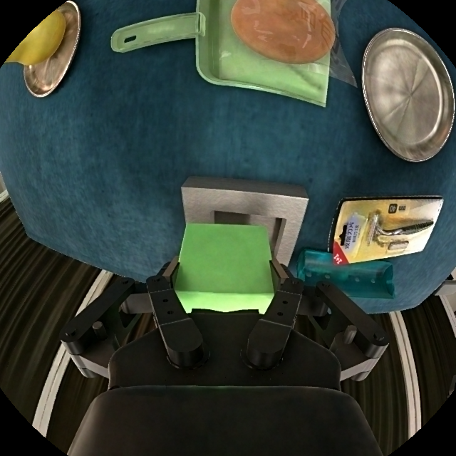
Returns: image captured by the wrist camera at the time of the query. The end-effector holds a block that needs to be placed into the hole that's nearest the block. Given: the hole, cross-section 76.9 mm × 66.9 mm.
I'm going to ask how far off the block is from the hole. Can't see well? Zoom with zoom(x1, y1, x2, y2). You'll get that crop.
zoom(130, 150, 350, 370)
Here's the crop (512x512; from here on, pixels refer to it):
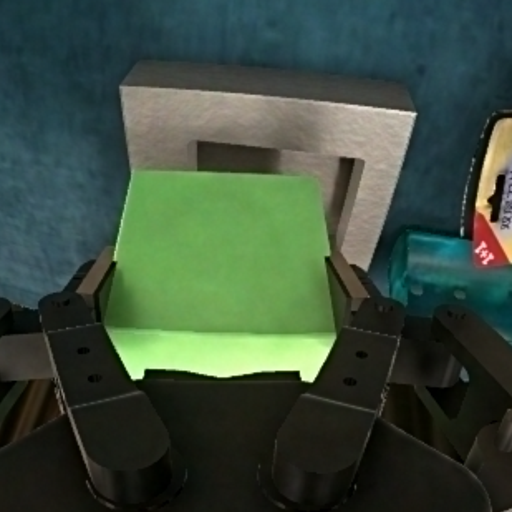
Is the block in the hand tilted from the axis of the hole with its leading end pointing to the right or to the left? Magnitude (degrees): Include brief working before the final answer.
Leading end at x=223, y=222
50 mm back along its center line: x=215, y=330
If it were straight, that would be at x=201, y=322
The difference has a component of 14.8 px to the right
At about 2.86 px/mm, that's 14.8 / 2.86 = 5.2 mm
Its tail end leans asin(5.2 / 50) = 6° that way, so its leading end points to the left
So: 6 deg left
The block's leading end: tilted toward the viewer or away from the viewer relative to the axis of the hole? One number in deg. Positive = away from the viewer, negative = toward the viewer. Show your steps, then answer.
If it were straight, the block would be seen about 45° from end-on
It's seen about 50° from end-on
Its tail end leans 50 - 45 = 5° away from the viewer, so its leading end points toward the viewer
So: -5
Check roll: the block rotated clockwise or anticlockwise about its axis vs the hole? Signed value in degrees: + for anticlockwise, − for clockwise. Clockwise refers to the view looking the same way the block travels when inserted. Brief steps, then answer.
Across its leading end, its midline runs from x=140, y=218 to x=306, y=226
Matched to the hole, that would run from x=140, y=219 to x=306, y=225
So it's rolled about 1° clockwise
So: -1
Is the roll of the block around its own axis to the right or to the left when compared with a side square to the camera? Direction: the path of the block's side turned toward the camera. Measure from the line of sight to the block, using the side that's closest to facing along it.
left
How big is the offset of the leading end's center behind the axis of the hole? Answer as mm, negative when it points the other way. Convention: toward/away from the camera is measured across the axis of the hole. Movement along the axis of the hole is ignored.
-5.6
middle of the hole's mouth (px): x=269, y=208
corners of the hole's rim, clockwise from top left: x=185, y=139, x=366, y=157, x=338, y=263, x=191, y=247
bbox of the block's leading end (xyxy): [130, 166, 318, 266]
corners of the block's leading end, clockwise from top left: x=130, y=166, x=318, y=174, x=297, y=266, x=148, y=259
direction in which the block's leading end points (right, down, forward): [0.04, -0.70, 0.71]
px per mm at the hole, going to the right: 2.2
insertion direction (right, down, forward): [0.14, -0.62, 0.77]
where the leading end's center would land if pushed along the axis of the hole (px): x=229, y=192
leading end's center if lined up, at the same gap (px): x=266, y=239
